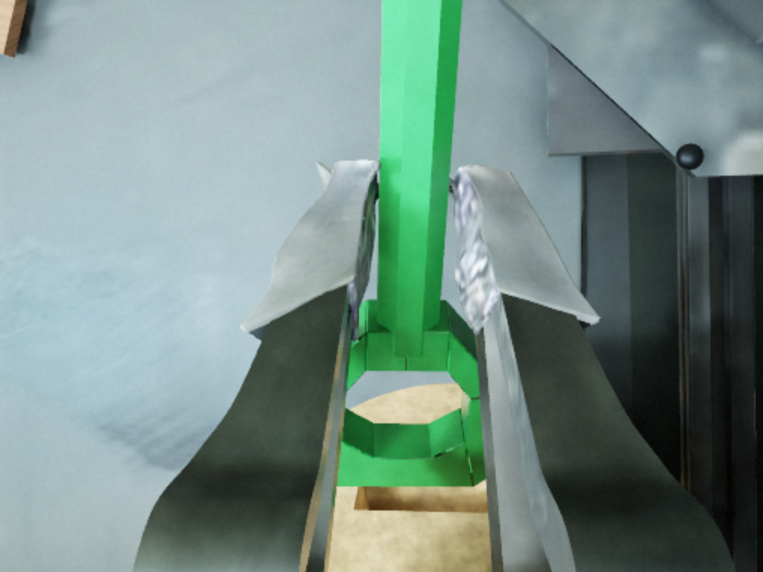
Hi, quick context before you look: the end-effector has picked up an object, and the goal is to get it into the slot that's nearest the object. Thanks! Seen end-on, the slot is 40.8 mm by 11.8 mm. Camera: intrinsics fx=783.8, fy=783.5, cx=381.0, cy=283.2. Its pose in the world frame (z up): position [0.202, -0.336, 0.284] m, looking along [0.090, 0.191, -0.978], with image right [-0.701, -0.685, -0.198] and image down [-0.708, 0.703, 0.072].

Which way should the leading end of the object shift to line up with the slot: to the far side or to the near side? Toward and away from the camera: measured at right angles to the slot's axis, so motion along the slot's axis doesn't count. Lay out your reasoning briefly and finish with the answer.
Leading end at (400, 468), slot at (437, 492)
Gap along the axis ≈ 18.2 mm
Pushed straight in, it lands at (409, 522)
Its miss has a component of 24.7 px to the near side
Scale that way ≈ 3.25 px/mm
Offset = 24.7 / 3.25 = 7.6 mm
Answer: far side
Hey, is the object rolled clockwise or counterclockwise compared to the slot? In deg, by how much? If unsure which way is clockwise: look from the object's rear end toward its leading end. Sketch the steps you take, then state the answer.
Across its leading end, its midline runs from (323, 468) to (477, 469)
Matched to the slot, that would run from (324, 459) to (478, 478)
So it's rolled about 9° counterclockwise
Answer: 9 degrees counterclockwise
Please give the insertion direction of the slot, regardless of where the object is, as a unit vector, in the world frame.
[-0.63, 0.59, -0.50]
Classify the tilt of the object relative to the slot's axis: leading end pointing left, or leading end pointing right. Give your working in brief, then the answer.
Leading end at (400, 468)
50 mm back along its center line: (408, 285)
If it were straight, that would be at (368, 286)
The difference has a component of 40.1 px right
At about 5.24 px/mm, that's 40.1 / 5.24 = 7.7 mm
Its rear end leans asin(7.7 / 50) = 9° that way, so its leading end points left
Answer: left
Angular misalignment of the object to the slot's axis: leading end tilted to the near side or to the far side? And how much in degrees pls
1 degree to the far side
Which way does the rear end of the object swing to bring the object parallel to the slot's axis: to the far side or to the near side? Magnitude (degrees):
1 degree to the far side
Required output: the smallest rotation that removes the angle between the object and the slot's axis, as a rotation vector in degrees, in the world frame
[-4, 2, 8]
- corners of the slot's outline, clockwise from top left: (361, 473), (521, 475), (521, 514), (353, 509)
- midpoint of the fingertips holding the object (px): (412, 167)
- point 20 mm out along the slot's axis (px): (429, 434)
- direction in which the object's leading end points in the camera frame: [-0.02, 0.83, 0.55]
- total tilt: 9 degrees
